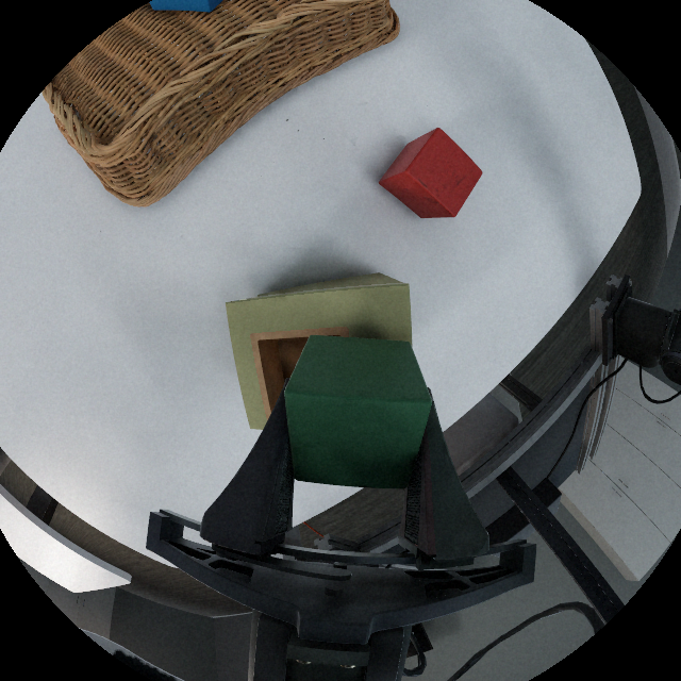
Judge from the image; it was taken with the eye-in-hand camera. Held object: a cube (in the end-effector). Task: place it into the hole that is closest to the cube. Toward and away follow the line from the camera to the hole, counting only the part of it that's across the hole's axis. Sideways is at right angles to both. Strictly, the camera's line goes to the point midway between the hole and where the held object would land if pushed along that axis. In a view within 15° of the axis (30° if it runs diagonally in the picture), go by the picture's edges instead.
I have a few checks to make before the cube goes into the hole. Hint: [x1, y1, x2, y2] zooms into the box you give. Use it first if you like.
[180, 160, 550, 530]
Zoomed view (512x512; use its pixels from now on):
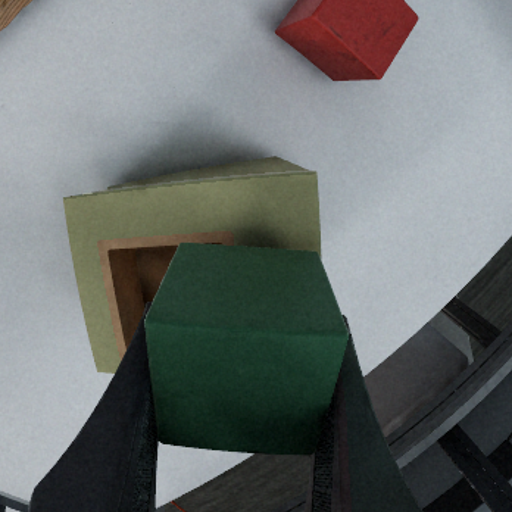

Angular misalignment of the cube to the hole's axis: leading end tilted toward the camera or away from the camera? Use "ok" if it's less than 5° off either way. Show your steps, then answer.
Leading end at [245, 305]
30 mm back along its center line: [241, 356]
If it were straight, that would be at [235, 341]
The difference has a component of 10.7 px away from the camera
At about 2.86 px/mm, that's 10.7 / 2.86 = 3.7 mm
Its back end leans asin(3.7 / 30) = 7° that way, so its leading end points toward the camera
=> Toward

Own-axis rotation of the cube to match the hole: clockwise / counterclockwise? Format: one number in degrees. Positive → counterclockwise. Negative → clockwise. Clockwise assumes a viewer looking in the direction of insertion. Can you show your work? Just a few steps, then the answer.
Across its leading end, its midline runs from [180, 300] to [309, 309]
Matched to the hole, that would run from [181, 308] to [310, 301]
So it's rolled about 9° clockwise
=> +9

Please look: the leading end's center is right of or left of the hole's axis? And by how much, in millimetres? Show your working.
Leading end at [245, 305], hole at [170, 303]
Gap along the axis ≈ 11.0 mm
Pushed straight in, it lands at [247, 295]
Its miss has a component of 64.4 px right
Scale that way ≈ 2.41 px/mm
Offset = 64.4 / 2.41 = 26.7 mm
=> 26.7 mm right

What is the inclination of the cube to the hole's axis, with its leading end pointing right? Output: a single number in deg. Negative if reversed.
-8

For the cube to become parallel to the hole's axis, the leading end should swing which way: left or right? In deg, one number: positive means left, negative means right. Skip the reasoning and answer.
-8

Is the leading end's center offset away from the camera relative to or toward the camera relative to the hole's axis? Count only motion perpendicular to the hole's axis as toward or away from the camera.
Toward
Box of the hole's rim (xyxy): [107, 242, 234, 355]
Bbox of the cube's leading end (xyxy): [179, 240, 319, 359]
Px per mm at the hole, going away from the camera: 2.1
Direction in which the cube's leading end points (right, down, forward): [0.09, -0.39, 0.91]
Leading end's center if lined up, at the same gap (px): [162, 313]
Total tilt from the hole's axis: 11°
